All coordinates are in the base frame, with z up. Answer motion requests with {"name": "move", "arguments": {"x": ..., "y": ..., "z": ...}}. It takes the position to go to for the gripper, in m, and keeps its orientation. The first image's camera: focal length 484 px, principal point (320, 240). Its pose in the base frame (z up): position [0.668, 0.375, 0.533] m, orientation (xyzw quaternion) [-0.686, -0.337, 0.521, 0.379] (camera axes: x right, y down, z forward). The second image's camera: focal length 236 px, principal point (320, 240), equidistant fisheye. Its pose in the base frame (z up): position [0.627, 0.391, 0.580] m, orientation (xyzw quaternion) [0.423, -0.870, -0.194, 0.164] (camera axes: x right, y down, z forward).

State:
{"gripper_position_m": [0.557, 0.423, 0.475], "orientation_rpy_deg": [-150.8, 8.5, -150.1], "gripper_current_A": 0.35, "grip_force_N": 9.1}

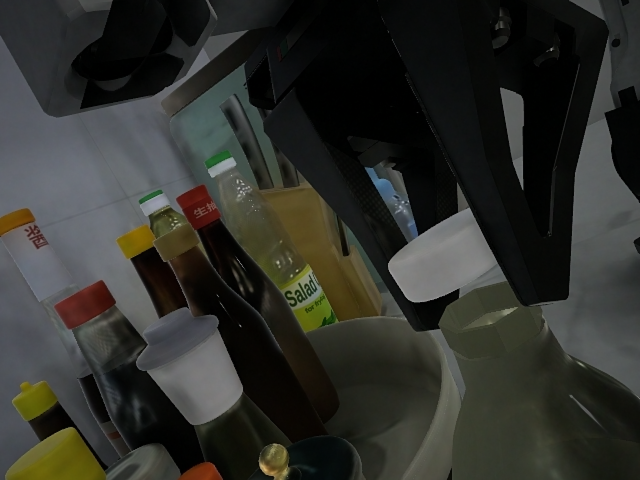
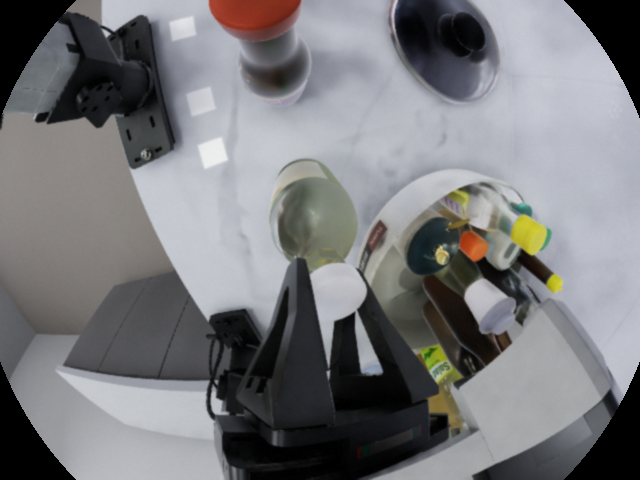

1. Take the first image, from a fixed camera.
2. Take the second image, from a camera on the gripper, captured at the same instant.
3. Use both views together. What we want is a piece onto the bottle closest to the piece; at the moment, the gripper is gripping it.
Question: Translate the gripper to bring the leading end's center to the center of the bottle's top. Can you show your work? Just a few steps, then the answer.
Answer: Now at [0.557, 0.423, 0.475]
Move by [-0.001, 0.002, -0.012]
x: 0.557 - 0.001 = 0.556
y: 0.423 + 0.002 = 0.425
z: 0.475 - 0.012 = 0.463
=> {"name": "move", "arguments": {"x": 0.556, "y": 0.425, "z": 0.463}}

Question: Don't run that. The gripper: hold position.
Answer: {"name": "move", "arguments": {"x": 0.557, "y": 0.423, "z": 0.475}}
